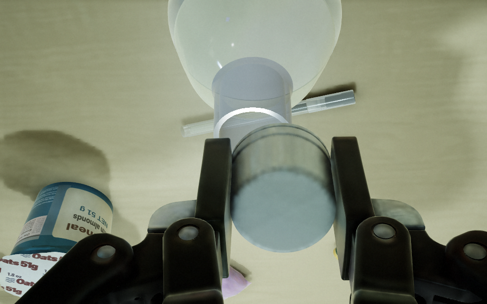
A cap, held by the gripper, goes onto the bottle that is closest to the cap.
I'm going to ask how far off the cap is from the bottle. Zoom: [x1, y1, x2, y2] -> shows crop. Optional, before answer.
[150, 70, 360, 280]
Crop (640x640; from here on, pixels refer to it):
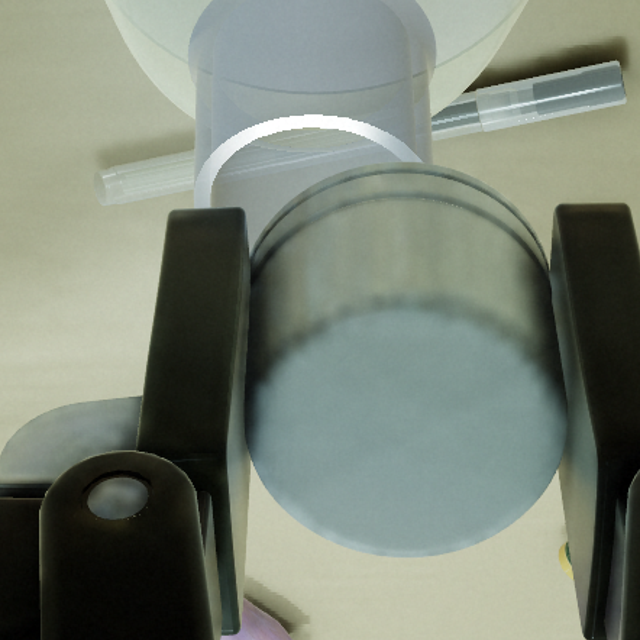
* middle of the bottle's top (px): (315, 205)
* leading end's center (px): (394, 296)
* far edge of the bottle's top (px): (318, 287)
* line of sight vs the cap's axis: 31°
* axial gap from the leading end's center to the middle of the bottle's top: 6.9 mm
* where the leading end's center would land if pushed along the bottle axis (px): (393, 246)
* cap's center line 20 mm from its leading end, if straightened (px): (400, 455)
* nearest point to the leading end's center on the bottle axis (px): (315, 255)

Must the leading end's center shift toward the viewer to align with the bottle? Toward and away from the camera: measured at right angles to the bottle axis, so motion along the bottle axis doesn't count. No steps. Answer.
yes

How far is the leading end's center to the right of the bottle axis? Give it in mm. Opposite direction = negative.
+7.9

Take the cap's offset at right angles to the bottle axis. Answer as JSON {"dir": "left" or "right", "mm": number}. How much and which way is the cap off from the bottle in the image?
{"dir": "right", "mm": 7.9}

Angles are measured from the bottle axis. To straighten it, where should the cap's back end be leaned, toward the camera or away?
It should be leaned away from the camera.

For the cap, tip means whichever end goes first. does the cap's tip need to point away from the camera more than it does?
no
